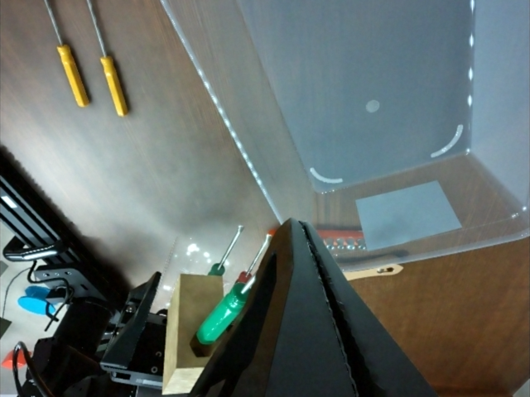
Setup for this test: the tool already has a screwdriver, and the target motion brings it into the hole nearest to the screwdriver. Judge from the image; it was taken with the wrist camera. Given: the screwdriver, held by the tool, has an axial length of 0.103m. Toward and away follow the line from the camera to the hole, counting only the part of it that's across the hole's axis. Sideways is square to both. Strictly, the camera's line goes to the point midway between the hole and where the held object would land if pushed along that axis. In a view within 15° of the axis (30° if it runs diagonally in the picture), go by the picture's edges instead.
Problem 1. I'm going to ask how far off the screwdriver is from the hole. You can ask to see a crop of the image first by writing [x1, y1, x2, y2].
[150, 290, 250, 390]
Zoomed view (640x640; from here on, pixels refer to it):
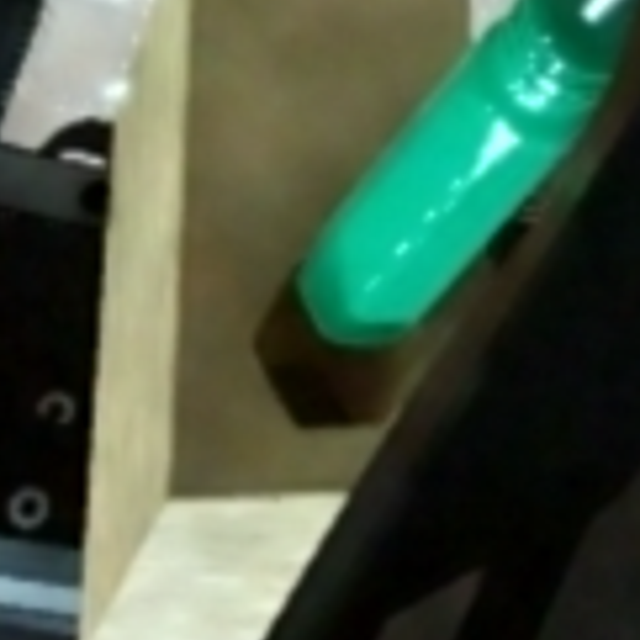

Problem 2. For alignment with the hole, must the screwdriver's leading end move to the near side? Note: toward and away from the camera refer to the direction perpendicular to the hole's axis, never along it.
Yes

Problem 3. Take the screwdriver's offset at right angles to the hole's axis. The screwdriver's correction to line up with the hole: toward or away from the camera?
Toward

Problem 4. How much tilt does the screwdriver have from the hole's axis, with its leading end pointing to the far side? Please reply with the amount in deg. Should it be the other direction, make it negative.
-4

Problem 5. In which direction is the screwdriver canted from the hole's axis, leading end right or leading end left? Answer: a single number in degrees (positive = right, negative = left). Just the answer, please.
-5

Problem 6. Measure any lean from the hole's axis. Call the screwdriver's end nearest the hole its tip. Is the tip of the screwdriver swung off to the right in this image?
No.

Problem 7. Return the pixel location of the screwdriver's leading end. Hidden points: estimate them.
(352,294)

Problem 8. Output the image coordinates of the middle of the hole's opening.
(340,341)

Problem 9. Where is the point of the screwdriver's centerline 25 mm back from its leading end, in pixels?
(457,169)

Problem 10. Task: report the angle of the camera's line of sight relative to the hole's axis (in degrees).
24

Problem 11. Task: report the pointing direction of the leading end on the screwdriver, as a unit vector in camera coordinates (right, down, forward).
[-0.46, 0.67, 0.58]

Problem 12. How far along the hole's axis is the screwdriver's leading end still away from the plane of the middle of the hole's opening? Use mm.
3.1 mm

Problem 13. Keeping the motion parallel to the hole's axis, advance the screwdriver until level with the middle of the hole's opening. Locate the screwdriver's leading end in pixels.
(343,307)
